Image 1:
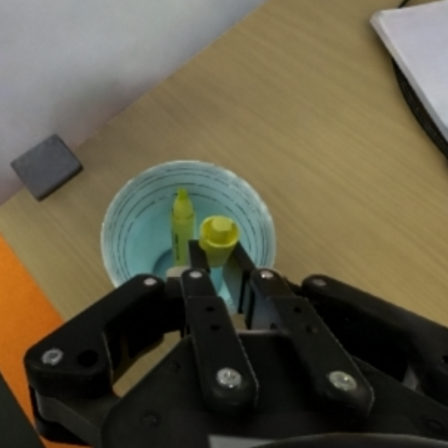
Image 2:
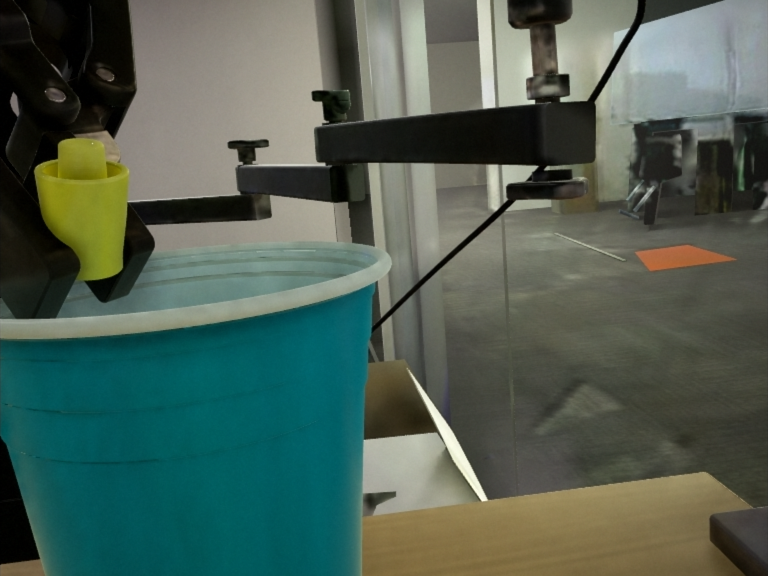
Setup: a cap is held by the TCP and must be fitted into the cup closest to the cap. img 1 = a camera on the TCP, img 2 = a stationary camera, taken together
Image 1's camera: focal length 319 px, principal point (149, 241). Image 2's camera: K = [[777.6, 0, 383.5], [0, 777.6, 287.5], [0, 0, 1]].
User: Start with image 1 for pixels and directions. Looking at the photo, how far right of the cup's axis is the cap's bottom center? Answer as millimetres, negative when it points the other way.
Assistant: 15.9
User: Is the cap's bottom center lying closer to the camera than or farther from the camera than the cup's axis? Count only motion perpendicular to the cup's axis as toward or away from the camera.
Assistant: closer
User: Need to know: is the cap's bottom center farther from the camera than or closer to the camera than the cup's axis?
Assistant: closer
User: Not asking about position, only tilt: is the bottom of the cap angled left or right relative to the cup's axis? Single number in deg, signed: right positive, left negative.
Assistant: -2
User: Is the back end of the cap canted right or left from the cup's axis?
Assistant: right
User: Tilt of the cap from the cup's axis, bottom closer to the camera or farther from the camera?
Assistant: closer
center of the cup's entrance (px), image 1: (185, 235)
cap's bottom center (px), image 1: (212, 256)
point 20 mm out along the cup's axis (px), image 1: (185, 221)
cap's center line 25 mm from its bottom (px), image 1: (220, 227)
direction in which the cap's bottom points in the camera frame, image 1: [0.01, 0.56, 0.83]
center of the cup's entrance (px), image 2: (177, 272)
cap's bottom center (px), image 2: (87, 267)
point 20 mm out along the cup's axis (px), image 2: (166, 183)
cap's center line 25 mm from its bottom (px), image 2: (81, 156)
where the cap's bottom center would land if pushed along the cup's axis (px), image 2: (89, 281)
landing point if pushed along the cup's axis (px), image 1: (212, 257)
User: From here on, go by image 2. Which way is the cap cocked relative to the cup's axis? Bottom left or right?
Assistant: left
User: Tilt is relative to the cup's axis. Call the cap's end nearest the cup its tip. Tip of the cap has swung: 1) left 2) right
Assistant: 1
